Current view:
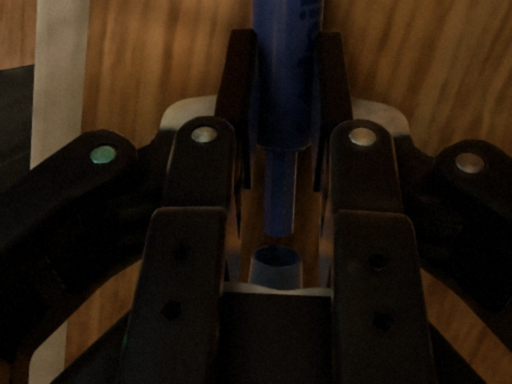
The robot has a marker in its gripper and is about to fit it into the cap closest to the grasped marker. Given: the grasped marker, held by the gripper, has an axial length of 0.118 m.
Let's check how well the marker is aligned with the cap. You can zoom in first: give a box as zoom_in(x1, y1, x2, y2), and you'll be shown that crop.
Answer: zoom_in(200, 120, 360, 280)
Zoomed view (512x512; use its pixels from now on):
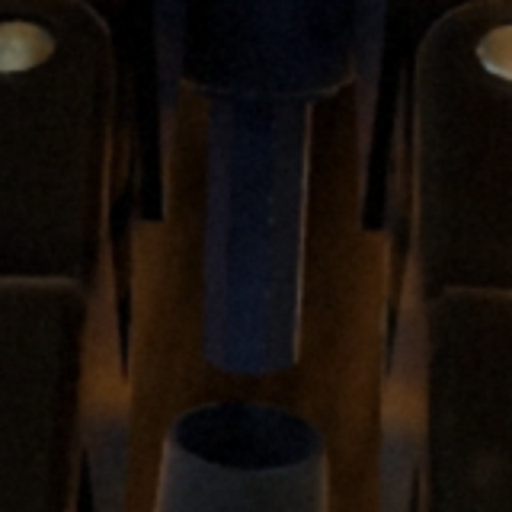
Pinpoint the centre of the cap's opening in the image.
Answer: (246, 435)
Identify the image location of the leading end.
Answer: (250, 355)
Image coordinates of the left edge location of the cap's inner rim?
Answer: (173, 429)
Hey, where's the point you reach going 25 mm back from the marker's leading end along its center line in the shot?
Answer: (261, 89)
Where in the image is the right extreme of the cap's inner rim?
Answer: (319, 441)
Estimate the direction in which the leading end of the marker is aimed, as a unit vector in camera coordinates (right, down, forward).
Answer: [-0.02, 0.94, 0.33]
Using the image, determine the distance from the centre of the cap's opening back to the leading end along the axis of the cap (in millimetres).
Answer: 7.3 mm
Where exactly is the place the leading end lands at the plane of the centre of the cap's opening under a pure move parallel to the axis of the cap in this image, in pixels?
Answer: (245, 426)
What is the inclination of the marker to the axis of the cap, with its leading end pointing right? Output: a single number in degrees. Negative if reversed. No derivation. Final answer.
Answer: 2
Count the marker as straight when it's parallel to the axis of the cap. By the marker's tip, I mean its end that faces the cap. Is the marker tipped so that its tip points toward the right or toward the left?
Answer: Its tip points toward the right.
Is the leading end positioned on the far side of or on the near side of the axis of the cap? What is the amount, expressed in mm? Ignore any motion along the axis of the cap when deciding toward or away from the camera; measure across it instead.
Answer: Far side, 1.8 mm
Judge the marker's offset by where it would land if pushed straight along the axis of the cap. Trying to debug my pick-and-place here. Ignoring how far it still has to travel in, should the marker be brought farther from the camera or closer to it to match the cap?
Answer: Closer
